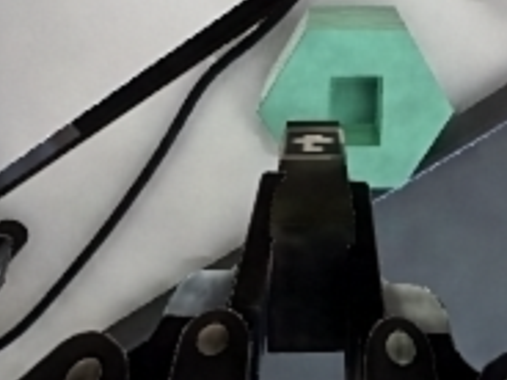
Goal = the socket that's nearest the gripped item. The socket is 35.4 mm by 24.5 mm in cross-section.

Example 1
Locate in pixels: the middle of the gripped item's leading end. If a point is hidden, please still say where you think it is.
[312, 146]

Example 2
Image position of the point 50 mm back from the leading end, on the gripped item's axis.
[311, 237]

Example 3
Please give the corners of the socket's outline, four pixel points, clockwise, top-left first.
[329, 75], [383, 75], [381, 146], [328, 146]

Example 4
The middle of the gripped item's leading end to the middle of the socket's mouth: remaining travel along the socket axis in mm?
Unclear from this far: probably 26 to 48 mm. A closer look would help.

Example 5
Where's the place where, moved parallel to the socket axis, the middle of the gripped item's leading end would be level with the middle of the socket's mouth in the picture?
[315, 96]

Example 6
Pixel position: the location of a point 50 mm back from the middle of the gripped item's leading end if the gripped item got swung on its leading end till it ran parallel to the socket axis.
[307, 257]

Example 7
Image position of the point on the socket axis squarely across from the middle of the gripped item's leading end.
[362, 165]

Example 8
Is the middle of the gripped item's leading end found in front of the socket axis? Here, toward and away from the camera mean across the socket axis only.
Yes

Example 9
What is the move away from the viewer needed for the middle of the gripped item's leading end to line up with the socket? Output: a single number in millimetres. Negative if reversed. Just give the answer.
+8.8

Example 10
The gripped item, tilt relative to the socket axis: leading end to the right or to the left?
Left

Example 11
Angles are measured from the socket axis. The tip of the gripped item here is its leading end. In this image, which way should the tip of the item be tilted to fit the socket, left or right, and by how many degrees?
Right, 1.6 degrees

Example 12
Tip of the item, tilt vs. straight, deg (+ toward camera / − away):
-6.3°
